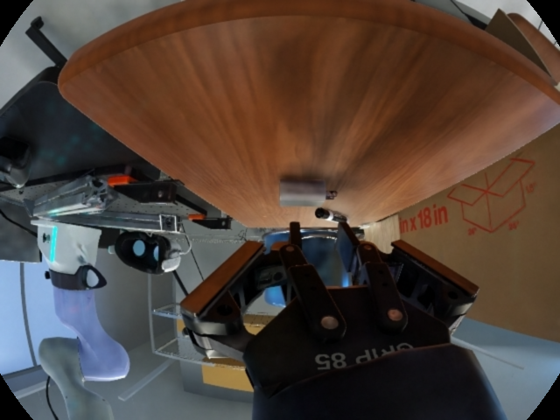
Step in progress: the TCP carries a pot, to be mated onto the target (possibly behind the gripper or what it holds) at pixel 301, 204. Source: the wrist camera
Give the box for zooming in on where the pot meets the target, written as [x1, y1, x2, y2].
[240, 160, 370, 290]
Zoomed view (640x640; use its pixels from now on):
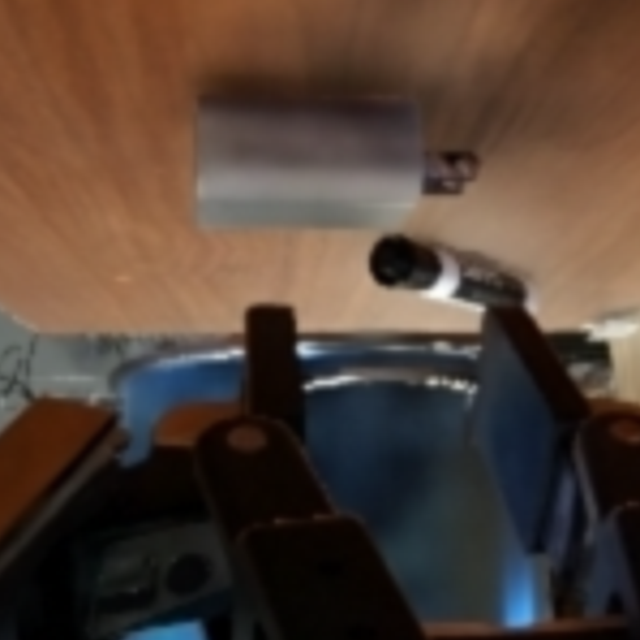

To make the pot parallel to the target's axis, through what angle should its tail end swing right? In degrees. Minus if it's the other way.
-1

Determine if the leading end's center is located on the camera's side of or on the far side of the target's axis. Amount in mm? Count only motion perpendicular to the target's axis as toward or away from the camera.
Unclear from this view: somewhere between 15 mm to the camera's side and 3 mm to the far side. I'd look again from closer, or from another side.

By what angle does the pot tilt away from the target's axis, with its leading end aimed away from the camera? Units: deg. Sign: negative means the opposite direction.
5

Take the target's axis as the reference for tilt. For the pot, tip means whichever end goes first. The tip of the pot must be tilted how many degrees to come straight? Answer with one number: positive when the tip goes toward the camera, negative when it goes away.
+5°

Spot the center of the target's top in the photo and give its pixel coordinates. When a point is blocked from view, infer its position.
[301, 217]

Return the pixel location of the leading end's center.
[335, 377]

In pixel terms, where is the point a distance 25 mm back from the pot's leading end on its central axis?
[337, 495]

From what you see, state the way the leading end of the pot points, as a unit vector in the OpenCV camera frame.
[0.00, -0.96, 0.28]

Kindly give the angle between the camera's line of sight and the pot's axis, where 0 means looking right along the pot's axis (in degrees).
80°

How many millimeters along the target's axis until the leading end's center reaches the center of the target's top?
35 mm

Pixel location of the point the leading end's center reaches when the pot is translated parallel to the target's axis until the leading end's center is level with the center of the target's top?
[333, 216]

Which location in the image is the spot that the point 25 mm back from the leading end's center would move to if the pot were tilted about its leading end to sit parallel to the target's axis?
[336, 495]
